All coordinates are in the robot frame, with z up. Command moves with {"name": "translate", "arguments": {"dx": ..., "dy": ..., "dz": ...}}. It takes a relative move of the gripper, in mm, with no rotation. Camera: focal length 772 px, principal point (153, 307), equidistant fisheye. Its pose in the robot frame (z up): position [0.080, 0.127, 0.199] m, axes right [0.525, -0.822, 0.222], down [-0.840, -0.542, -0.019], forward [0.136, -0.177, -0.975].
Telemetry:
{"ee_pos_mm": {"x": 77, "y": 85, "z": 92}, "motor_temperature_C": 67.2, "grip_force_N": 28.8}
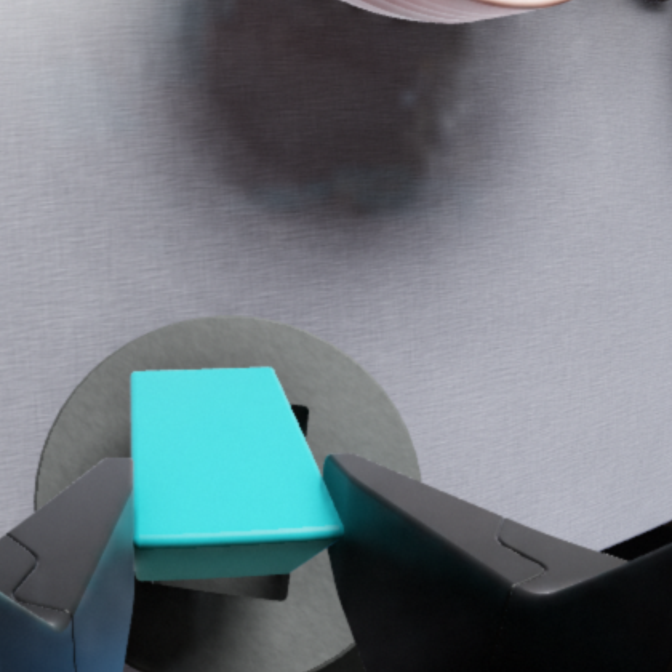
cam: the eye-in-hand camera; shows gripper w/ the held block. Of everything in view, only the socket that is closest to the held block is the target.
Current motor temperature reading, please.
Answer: 67.2 C
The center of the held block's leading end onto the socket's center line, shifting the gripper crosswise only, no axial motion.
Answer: {"name": "translate", "arguments": {"dx": 2, "dy": -4, "dz": 2}}
